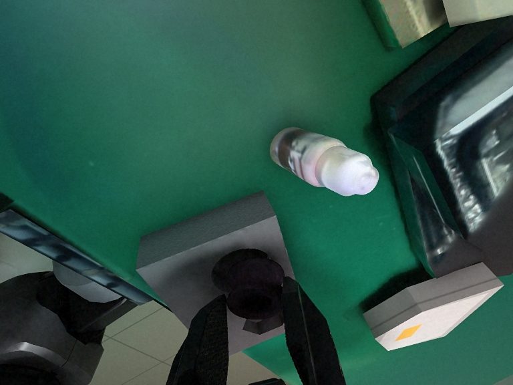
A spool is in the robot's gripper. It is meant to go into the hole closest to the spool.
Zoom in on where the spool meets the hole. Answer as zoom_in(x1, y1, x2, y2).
zoom_in(180, 190, 310, 320)
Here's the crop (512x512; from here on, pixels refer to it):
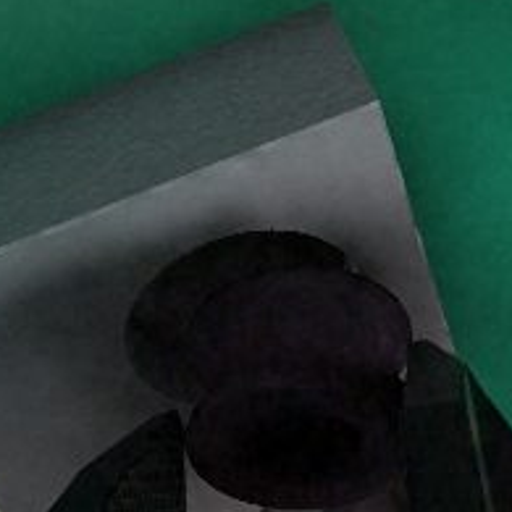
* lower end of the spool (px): (299, 341)
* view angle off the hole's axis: 51°
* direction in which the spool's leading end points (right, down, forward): [-0.05, -0.60, 0.80]
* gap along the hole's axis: 5.2 mm

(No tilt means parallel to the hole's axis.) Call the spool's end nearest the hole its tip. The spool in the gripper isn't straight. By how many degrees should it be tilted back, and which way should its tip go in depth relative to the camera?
2°, tip away from the camera

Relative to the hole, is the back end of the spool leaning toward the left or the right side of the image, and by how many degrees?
Toward the left side, 12 degrees

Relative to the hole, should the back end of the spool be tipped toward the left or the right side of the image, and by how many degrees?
Toward the right side, 12 degrees

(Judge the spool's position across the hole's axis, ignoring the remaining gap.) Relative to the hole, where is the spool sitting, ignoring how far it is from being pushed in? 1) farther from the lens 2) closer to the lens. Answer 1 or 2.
1
